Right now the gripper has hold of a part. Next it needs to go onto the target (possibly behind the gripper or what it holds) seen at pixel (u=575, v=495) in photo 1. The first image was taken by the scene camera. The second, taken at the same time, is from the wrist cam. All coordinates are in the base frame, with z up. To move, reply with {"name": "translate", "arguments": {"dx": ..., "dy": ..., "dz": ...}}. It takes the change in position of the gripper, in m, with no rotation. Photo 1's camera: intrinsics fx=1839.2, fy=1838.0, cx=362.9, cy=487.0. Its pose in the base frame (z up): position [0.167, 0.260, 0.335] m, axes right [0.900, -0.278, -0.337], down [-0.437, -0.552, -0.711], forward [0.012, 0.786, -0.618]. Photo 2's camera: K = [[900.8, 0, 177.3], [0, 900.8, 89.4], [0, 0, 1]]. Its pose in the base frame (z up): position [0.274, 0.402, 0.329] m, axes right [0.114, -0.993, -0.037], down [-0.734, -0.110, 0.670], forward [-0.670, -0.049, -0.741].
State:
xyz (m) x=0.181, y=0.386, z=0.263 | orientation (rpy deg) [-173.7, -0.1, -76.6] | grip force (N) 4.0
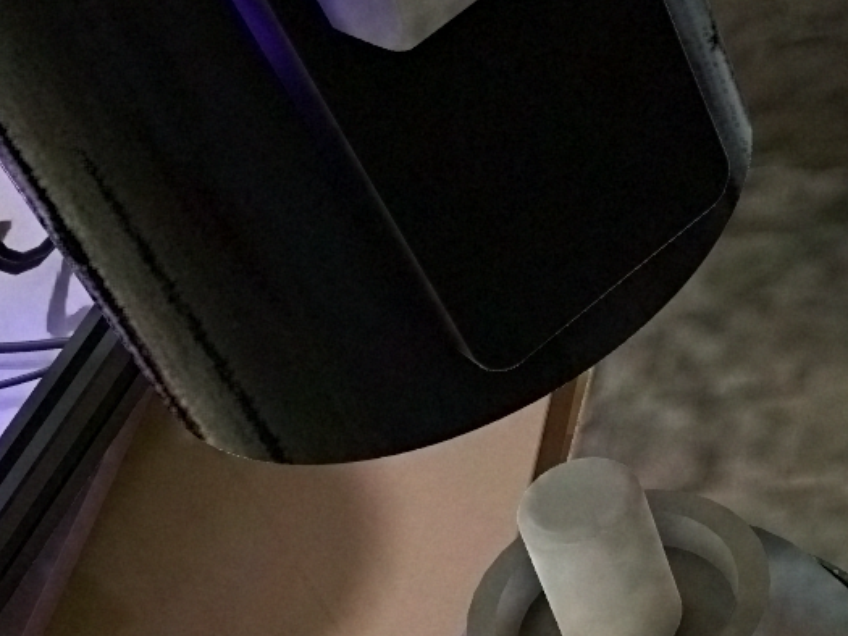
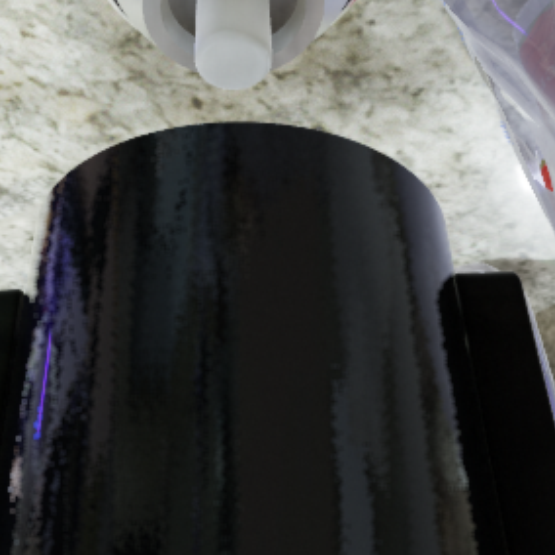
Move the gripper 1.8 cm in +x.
{"name": "translate", "arguments": {"dx": 0.018, "dy": 0.000, "dz": 0.000}}
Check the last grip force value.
4.0 N
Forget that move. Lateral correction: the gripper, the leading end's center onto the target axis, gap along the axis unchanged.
{"name": "translate", "arguments": {"dx": 0.003, "dy": 0.001, "dz": 0.000}}
